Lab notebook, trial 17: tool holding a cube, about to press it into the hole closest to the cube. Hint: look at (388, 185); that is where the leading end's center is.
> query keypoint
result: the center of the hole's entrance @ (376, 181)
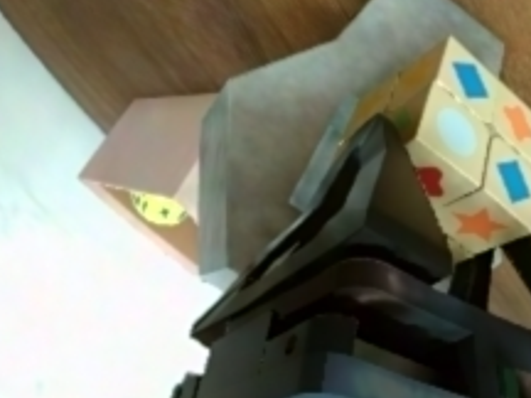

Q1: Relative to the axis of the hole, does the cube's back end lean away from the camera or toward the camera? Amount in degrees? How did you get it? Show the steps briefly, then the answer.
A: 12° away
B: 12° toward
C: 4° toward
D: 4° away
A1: If it were straight, the cube would be seen about 34° from end-on
It's seen about 46° from end-on
Its back end leans 46 - 34 = 12° away from the camera, so its leading end points toward the camera
So: A
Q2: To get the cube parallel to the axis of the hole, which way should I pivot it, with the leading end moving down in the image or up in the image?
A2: up
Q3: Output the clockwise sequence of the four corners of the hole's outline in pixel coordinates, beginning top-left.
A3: (348, 91), (449, 162), (407, 274), (287, 202)
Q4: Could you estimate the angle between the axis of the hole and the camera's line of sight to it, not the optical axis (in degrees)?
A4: 33°
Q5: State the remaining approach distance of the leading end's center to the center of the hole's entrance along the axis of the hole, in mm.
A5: 8.4 mm
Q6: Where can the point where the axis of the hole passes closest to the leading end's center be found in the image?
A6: (387, 176)
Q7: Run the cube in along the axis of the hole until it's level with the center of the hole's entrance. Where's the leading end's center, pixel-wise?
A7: (377, 190)
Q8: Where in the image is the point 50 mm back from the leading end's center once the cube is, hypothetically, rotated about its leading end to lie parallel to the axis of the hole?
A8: (474, 144)
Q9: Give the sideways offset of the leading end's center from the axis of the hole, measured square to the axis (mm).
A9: 3.6 mm
